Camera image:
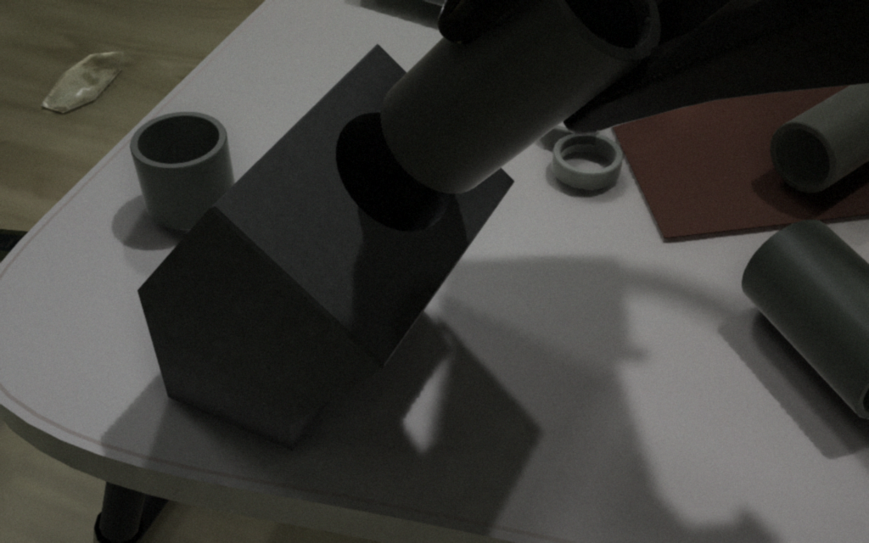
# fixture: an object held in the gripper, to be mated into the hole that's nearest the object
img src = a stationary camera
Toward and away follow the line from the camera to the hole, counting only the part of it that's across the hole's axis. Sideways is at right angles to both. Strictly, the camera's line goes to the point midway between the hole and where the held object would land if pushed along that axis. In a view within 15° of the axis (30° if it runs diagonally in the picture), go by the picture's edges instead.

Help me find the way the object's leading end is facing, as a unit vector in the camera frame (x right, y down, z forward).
[-0.55, 0.37, 0.75]

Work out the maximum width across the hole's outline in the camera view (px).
133 px

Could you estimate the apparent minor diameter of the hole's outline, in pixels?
96 px

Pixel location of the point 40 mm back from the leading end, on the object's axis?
(563, 26)

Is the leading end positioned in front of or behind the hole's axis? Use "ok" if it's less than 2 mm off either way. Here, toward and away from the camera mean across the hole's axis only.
Behind

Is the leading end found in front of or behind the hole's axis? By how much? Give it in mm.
Behind, 2 mm

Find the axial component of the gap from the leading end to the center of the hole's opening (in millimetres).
13 mm

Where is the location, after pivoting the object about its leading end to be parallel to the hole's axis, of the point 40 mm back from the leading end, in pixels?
(561, 24)

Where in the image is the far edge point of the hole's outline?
(429, 140)

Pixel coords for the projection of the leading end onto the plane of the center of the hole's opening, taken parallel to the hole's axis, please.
(401, 165)

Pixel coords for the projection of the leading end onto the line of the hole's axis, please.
(428, 141)

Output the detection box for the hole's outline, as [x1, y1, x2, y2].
[335, 112, 449, 231]

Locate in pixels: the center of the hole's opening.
(394, 171)
